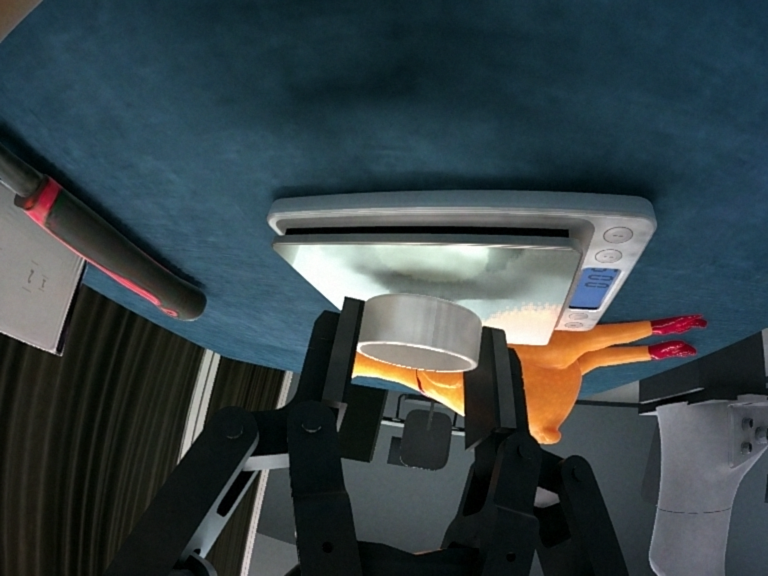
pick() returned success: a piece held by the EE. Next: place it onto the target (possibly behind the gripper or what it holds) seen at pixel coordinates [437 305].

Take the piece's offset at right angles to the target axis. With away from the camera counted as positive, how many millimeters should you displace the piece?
20 mm

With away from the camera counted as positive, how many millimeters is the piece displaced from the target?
-20 mm

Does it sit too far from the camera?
No.

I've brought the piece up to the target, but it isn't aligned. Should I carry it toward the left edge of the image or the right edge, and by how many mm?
The right edge, 5 mm

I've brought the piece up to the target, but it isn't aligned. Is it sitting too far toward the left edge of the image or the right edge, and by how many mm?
The left edge, 5 mm

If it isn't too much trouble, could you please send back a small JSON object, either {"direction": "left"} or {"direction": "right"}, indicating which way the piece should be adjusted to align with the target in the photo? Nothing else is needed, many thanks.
{"direction": "right"}
